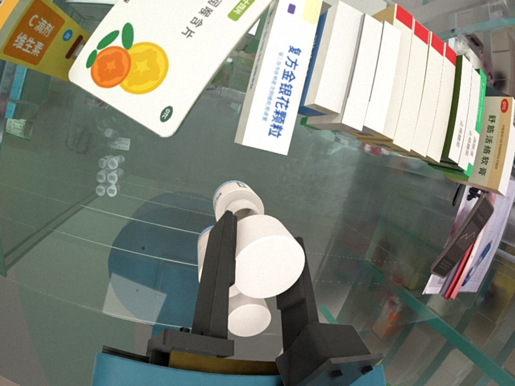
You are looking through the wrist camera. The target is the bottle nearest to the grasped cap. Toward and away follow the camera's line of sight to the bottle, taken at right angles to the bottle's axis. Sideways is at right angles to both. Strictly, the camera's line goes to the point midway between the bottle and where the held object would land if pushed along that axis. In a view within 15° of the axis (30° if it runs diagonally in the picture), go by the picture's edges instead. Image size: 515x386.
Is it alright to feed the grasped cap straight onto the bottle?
No. Tilt the grasped cap's back end 6° to the near side, pivoting on its leading end. Then push it straight on.
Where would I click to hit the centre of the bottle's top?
(245, 223)
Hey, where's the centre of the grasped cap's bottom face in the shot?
(255, 244)
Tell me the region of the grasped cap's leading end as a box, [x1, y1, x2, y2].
[222, 214, 286, 271]
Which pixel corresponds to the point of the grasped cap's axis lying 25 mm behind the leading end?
(269, 268)
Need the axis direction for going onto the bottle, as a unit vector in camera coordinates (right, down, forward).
[-0.23, -0.23, 0.95]
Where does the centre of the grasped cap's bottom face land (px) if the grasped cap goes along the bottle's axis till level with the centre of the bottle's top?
(245, 224)
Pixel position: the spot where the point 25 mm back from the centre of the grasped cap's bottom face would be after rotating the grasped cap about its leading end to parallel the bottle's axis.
(266, 265)
